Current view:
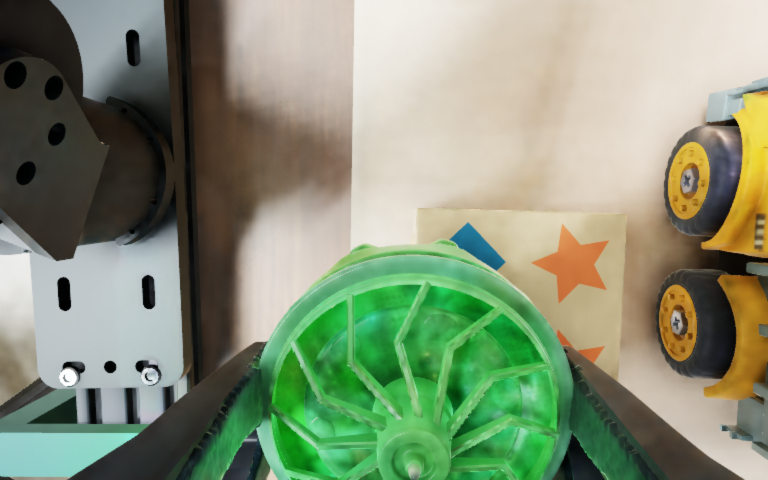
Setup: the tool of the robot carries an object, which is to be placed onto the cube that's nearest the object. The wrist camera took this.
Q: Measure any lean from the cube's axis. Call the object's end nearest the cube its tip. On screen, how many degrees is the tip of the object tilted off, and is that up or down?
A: 8°, up
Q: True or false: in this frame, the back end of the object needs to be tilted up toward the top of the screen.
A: True
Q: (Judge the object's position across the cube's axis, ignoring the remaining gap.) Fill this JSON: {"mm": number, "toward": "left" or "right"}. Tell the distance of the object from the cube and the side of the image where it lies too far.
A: {"mm": 25.5, "toward": "left"}
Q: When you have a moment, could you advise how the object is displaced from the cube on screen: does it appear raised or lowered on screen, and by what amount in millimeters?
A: Lowered, 4.1 mm
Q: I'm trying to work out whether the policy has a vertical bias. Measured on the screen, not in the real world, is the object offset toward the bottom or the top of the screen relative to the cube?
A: Bottom
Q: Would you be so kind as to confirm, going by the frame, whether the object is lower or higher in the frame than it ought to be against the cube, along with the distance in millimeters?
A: Lower, 4.1 mm
